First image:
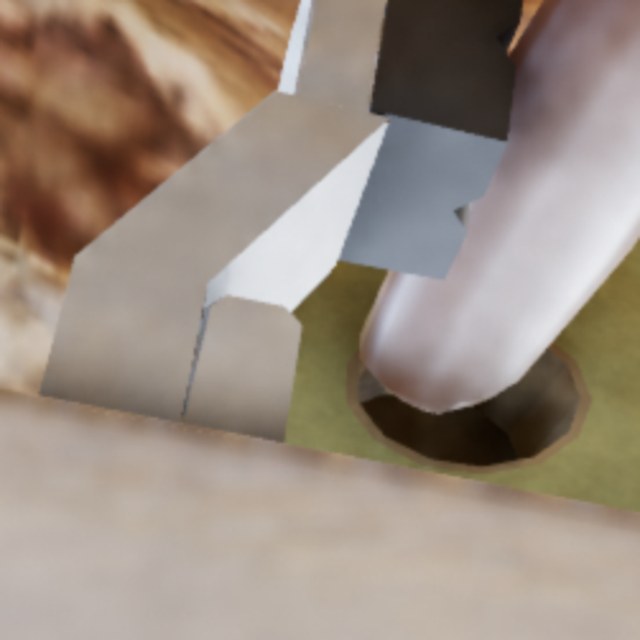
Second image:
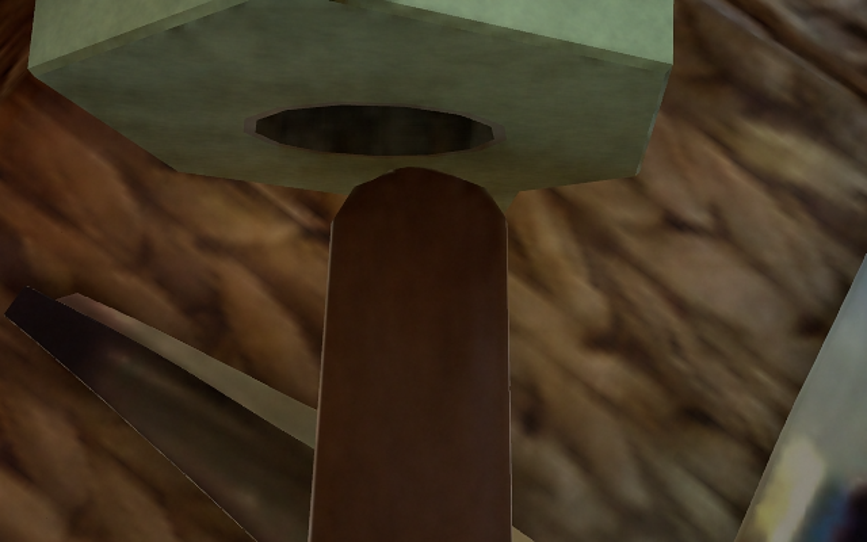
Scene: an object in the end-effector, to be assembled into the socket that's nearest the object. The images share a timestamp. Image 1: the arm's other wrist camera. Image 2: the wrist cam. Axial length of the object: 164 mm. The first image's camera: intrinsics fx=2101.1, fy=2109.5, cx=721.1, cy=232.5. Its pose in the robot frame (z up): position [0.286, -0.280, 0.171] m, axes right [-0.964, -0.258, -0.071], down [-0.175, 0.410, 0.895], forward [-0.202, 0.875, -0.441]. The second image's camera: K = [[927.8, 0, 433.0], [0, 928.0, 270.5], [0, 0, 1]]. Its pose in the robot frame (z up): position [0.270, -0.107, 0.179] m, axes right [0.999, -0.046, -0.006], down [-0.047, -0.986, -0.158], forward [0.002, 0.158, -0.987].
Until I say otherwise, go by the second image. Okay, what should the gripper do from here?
Swing the object's rear end 2° away from the viewer, pivoting on its leading end. Shift the object 4.8 mm to the left. Then slide it straight in.
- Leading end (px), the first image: (437, 364)
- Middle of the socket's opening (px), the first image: (471, 391)
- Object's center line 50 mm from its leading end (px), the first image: (569, 164)
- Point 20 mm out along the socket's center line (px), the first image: (524, 320)
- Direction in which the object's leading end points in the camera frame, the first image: [-0.32, 0.36, 0.87]
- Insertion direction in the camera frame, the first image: [-0.35, 0.39, 0.85]
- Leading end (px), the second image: (419, 183)
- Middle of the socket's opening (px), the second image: (371, 132)
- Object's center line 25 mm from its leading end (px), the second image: (410, 451)
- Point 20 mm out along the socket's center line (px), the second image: (359, 342)
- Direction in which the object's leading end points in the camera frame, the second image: [0.03, -0.98, 0.19]
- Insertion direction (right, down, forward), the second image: [0.05, -0.99, 0.16]
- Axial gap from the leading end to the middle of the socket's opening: 4.7 mm
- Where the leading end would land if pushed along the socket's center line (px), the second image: (421, 135)
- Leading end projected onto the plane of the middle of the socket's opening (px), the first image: (426, 379)
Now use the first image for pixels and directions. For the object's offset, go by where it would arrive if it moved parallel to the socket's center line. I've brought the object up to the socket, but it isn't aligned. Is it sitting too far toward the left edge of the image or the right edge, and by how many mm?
The left edge, 4.7 mm
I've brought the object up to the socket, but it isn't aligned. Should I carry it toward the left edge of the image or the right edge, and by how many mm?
The right edge, 4.7 mm
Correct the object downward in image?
Yes
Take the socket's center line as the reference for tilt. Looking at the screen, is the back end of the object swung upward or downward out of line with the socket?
downward
